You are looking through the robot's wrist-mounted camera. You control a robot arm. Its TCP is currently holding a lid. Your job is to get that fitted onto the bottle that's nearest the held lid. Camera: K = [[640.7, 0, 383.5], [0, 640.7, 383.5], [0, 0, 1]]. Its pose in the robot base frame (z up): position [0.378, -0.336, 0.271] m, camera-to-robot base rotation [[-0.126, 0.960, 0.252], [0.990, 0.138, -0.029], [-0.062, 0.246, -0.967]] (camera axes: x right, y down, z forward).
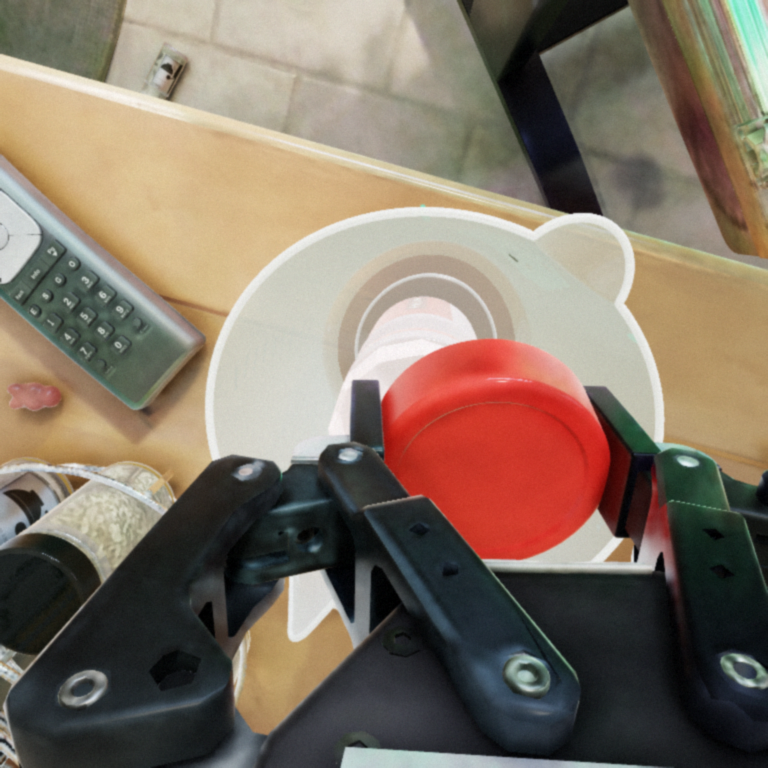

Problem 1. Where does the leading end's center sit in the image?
[481, 434]
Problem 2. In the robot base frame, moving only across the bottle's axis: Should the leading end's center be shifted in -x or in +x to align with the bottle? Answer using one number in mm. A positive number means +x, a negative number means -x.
7.4
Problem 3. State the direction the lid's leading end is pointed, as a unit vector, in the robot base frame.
[-0.27, -0.09, -0.96]
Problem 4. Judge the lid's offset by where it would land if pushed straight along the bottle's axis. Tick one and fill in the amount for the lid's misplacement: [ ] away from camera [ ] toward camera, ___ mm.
Toward camera, 3.2 mm
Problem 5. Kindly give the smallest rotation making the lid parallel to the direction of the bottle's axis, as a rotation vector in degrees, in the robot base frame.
[5, -15, 0]
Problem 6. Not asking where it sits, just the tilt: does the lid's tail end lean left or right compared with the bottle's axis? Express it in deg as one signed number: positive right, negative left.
1
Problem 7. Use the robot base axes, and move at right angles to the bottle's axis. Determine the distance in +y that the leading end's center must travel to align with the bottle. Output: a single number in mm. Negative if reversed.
-16.2
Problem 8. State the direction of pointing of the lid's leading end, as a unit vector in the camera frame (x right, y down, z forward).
[0.01, -0.50, 0.86]
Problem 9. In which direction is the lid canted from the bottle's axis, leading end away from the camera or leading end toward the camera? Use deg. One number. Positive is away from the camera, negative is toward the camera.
-16
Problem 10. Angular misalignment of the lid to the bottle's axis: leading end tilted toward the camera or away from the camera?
toward
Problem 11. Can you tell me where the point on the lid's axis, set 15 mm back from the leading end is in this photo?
[489, 470]
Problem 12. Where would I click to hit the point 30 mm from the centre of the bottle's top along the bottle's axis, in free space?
[413, 477]
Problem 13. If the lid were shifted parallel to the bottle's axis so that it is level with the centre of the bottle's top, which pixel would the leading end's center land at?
[477, 418]
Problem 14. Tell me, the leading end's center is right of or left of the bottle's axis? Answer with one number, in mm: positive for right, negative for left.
17.5
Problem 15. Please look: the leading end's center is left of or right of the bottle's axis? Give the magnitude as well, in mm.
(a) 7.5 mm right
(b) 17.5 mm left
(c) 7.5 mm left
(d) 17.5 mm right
d
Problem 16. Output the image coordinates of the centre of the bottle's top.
[415, 435]
